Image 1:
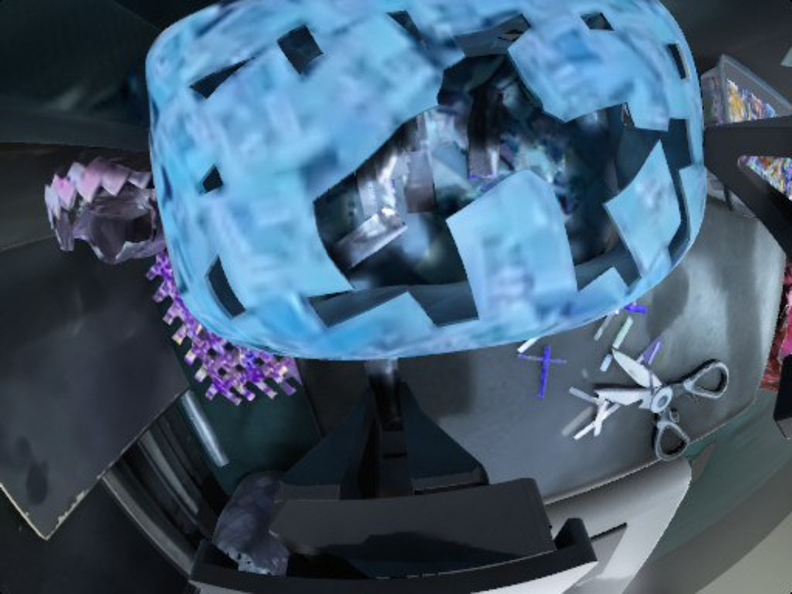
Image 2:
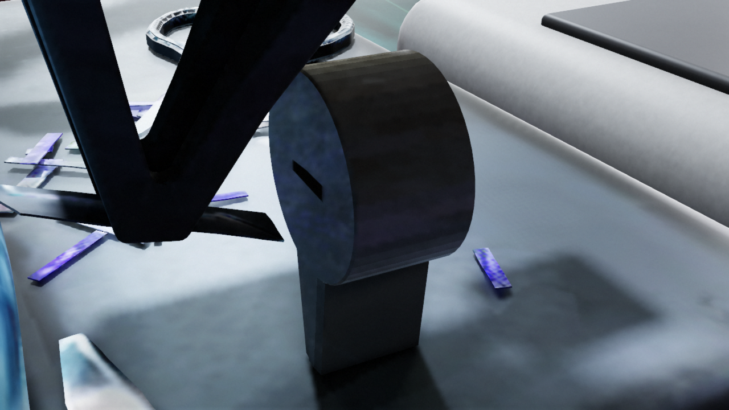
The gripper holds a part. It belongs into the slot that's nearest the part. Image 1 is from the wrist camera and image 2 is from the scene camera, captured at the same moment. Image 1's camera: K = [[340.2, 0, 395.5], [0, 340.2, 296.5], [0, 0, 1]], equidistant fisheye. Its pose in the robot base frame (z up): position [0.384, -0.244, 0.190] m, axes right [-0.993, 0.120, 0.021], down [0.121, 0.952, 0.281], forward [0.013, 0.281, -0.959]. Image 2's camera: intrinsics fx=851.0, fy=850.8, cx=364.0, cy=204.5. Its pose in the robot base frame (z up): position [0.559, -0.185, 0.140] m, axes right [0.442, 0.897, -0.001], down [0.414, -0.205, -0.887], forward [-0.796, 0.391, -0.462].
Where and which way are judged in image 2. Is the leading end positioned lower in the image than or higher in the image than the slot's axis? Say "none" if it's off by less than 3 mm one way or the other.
Lower
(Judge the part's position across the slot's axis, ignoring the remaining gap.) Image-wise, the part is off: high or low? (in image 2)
Low
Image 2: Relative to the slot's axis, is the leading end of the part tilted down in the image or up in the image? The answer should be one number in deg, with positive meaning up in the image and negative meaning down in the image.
-17
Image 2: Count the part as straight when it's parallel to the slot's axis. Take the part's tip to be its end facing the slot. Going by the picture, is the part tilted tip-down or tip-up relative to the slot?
tip-down
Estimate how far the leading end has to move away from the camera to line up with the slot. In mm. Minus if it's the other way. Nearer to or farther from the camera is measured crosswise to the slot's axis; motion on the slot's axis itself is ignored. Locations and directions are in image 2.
-4.4
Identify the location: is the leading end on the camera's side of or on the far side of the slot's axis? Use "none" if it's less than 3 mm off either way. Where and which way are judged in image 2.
Far side
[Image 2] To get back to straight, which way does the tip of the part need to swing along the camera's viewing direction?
Toward the camera
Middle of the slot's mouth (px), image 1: [399, 455]
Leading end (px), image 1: [395, 430]
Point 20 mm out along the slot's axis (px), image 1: [394, 426]
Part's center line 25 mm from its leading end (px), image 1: [390, 404]
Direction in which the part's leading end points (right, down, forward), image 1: [0.10, 0.80, 0.59]
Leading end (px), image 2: [274, 226]
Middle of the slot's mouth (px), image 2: [307, 178]
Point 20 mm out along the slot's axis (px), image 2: [223, 195]
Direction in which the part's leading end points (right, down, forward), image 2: [0.85, 0.11, 0.52]
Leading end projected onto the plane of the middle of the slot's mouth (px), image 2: [309, 218]
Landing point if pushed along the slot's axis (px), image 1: [397, 442]
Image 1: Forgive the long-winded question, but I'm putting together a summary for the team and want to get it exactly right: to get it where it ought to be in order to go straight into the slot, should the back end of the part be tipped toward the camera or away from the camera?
Away
